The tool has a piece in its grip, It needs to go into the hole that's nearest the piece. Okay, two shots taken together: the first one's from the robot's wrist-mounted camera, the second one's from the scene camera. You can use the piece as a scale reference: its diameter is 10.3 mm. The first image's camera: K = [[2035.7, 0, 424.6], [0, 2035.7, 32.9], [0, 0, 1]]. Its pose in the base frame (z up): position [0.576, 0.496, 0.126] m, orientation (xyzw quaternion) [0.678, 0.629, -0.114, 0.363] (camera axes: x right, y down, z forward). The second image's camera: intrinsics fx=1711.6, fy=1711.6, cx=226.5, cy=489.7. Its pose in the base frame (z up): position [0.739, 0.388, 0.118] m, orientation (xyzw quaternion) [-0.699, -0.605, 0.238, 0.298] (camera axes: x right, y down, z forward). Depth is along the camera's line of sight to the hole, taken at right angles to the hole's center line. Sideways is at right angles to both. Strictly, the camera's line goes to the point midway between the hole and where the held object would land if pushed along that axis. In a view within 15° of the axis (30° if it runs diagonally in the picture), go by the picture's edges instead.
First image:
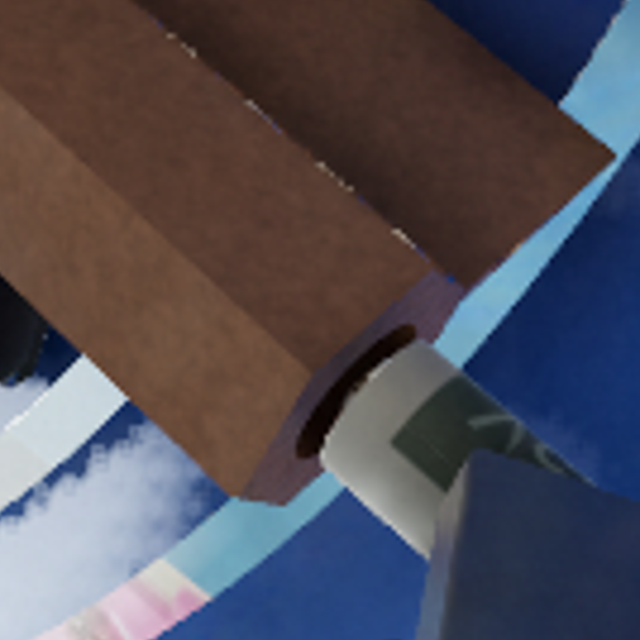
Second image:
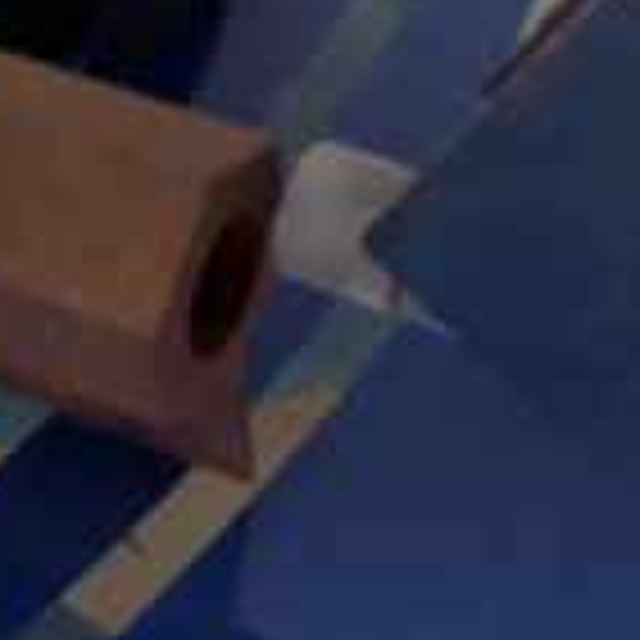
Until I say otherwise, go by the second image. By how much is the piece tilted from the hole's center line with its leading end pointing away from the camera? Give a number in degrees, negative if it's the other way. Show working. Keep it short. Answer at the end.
If it were straight, the piece would be seen about 71° from end-on
It's seen about 72° from end-on
Its back end leans 72 - 71 = 1° away from the camera, so its leading end points towards the camera
Final answer: -1
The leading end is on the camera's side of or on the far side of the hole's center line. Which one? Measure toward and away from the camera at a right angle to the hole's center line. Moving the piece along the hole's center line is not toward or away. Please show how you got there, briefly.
The second image: leading end at [286, 201], hole at [226, 285]
The first image: leading end at [359, 389], hole at [356, 391]
Let g be the gap along the axis, d the offset away from the second image's camera, and s the offset downward in the second image
s ≈ -7.3 mm
In the second image it looks 2.2 mm out along the axis: 0.94 g + 0.35 d + 0.01 s = 2.2
In the first image it looks -0.2 mm across the axis (down is positive): -0.98 d - 0.18 s = -0.2
Solving: g = 1.8 mm, d = 1.5 mm
Final answer: Far side
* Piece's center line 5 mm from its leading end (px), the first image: [417, 439]
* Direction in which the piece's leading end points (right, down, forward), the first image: [-0.75, -0.59, 0.31]
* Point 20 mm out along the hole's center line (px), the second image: [476, 372]
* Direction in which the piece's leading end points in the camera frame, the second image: [-0.89, -0.36, 0.29]
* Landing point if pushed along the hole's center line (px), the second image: [264, 194]
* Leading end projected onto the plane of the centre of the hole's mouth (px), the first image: [338, 369]
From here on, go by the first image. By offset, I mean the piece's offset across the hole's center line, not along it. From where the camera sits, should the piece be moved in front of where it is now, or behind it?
behind
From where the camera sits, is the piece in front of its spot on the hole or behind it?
in front
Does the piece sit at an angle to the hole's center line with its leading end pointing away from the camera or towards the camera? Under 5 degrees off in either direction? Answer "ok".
ok
